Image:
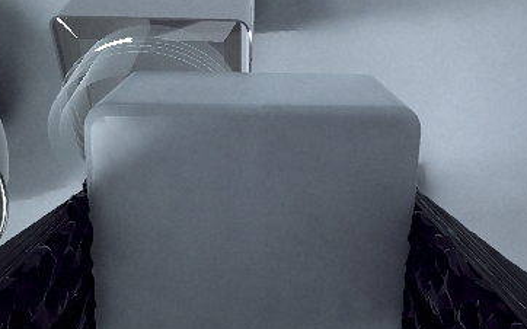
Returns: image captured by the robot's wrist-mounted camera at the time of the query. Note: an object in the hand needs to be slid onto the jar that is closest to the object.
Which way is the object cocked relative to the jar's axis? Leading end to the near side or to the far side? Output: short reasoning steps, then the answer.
If it were straight, the object would be seen about 48° from end-on
It's seen about 29° from end-on
Its back end leans 48 - 29 = 19° to the near side, so its leading end points to the far side
Answer: far side
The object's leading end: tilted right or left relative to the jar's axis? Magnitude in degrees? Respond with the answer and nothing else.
right, 3°
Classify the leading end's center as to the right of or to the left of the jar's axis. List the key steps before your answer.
Leading end at x=254, y=193, jar at x=143, y=142
Gap along the axis ≈ 22.3 mm
Pushed straight on, it lands at x=255, y=130
Its miss has a component of 108.3 px right
Scale that way ≈ 3.57 px/mm
Offset = 108.3 / 3.57 = 30.3 mm
Answer: right
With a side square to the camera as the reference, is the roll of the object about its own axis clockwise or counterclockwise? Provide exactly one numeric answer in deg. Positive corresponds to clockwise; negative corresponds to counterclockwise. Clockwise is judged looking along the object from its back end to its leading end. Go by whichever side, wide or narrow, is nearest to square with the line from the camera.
0
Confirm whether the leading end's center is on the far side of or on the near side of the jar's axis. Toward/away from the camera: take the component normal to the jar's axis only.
near side
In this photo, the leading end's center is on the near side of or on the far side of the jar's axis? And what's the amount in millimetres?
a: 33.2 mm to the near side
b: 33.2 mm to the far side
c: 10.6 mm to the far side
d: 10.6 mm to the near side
d
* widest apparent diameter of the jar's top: 189 px
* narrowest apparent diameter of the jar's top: 137 px
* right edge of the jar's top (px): x=234, y=156
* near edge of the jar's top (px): x=151, y=66
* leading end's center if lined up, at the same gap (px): x=121, y=206
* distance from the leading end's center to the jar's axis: 32.2 mm
